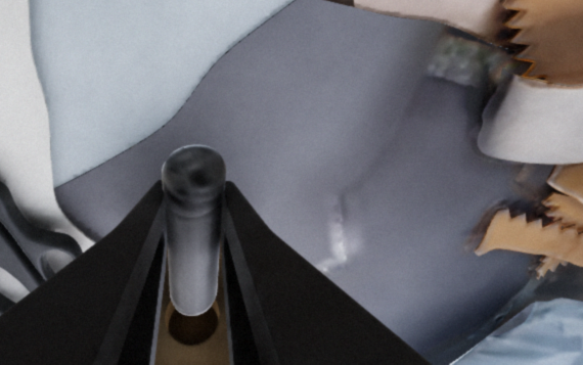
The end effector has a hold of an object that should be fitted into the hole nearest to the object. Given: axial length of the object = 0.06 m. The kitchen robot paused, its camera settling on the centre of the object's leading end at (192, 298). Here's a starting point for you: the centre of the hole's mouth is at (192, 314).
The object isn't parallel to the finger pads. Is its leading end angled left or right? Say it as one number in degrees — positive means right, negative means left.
0
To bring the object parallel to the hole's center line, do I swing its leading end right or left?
right
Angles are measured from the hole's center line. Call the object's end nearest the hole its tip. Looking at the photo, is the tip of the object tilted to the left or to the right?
To the left.
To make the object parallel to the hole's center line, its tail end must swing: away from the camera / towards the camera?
towards
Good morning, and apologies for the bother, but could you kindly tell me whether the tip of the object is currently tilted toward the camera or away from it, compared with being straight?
Toward
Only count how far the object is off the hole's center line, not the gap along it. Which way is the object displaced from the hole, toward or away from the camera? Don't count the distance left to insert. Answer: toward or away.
away
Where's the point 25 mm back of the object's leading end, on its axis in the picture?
(192, 249)
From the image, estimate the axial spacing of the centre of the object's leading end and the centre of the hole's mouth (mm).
5.3
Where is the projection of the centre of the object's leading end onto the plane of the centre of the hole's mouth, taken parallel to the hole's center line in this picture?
(193, 303)
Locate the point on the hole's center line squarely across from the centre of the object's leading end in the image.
(191, 310)
